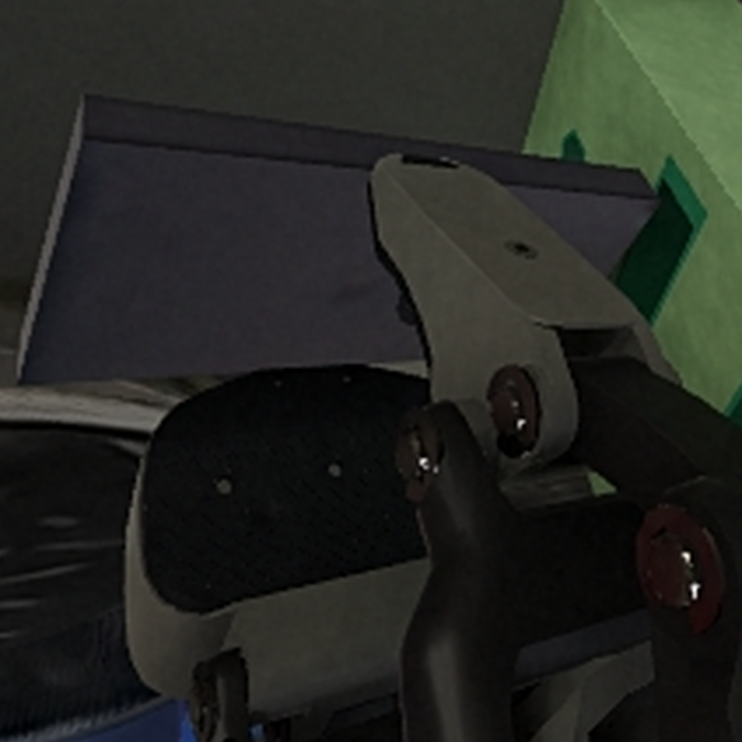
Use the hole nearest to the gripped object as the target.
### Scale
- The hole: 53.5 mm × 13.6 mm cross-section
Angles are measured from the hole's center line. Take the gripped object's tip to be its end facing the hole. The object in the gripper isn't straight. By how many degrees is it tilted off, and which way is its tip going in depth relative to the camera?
15°, tip away from the camera

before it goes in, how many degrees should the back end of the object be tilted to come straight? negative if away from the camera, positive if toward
-15°

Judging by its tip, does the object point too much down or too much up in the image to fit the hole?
down

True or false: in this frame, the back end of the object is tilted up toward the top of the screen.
True

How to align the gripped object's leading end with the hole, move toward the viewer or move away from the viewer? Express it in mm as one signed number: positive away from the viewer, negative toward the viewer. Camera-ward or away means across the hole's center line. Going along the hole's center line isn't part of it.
-3.7

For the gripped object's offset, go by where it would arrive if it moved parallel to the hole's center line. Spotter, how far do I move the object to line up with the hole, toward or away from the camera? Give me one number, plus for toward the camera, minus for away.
+3.7 mm

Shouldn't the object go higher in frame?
No

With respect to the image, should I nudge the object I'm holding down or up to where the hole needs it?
down
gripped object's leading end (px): [593, 265]
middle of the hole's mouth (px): [638, 290]
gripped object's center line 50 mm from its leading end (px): [382, 264]
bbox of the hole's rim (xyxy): [594, 177, 694, 390]
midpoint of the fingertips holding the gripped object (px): [356, 252]
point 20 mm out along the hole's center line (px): [553, 301]
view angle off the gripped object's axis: 50°
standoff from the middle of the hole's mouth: 7.9 mm
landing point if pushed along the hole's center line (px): [626, 261]
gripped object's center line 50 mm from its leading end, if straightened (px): [362, 292]
